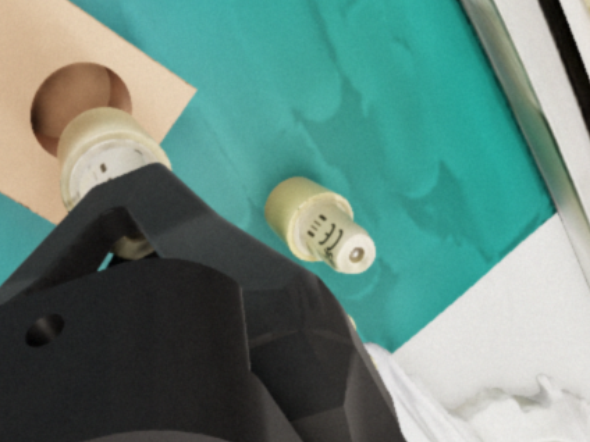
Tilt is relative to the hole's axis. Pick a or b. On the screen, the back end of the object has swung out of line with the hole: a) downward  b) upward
a
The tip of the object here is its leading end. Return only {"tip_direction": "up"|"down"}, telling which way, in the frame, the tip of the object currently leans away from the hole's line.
{"tip_direction": "up"}
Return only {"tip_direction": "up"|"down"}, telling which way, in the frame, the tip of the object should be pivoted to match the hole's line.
{"tip_direction": "down"}
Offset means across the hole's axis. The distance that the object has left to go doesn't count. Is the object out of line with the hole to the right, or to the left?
right
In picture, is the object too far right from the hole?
Yes
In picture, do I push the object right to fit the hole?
No
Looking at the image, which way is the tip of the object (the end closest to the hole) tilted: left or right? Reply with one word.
right
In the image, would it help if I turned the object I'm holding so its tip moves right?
No
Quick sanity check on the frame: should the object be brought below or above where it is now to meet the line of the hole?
Above
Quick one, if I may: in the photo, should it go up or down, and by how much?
Up, 6 mm
